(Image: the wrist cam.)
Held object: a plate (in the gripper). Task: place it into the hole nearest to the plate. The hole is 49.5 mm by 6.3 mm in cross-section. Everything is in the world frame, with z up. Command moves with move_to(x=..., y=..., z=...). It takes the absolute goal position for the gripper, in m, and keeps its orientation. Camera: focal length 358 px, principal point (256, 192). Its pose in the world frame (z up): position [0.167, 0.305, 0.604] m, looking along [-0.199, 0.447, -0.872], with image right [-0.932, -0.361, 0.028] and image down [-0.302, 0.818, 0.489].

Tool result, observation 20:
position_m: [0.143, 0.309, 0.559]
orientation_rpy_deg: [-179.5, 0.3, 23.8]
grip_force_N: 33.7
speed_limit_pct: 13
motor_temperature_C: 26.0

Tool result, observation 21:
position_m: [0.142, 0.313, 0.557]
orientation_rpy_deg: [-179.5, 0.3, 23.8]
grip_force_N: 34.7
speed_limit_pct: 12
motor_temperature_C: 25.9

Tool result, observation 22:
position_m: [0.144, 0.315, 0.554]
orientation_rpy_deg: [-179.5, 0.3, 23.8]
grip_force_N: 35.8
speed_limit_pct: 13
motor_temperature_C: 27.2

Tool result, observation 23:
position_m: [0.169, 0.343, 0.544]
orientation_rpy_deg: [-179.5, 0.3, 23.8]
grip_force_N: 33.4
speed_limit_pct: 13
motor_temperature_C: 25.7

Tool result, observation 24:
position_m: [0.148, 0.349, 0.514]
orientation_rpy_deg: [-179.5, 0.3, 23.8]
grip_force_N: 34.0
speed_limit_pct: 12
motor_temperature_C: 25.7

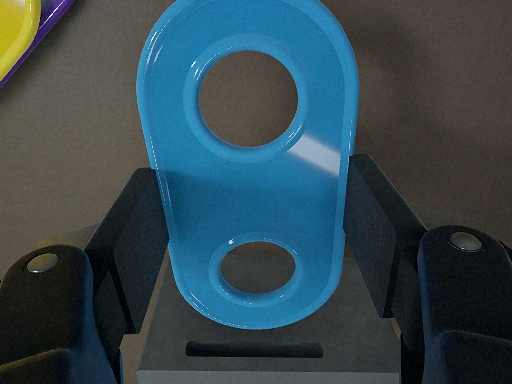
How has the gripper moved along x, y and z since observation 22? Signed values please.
[0.004, 0.034, -0.040]

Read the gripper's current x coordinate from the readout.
0.148 m

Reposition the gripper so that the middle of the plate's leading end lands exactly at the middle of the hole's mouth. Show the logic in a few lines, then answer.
Now at [0.148, 0.349, 0.514]
Move by [-0.002, 0.011, 0.001]
x: 0.148 - 0.002 = 0.146
y: 0.349 + 0.011 = 0.360
z: 0.514 + 0.001 = 0.515
=> move_to(x=0.146, y=0.360, z=0.515)

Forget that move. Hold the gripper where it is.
move_to(x=0.148, y=0.349, z=0.514)
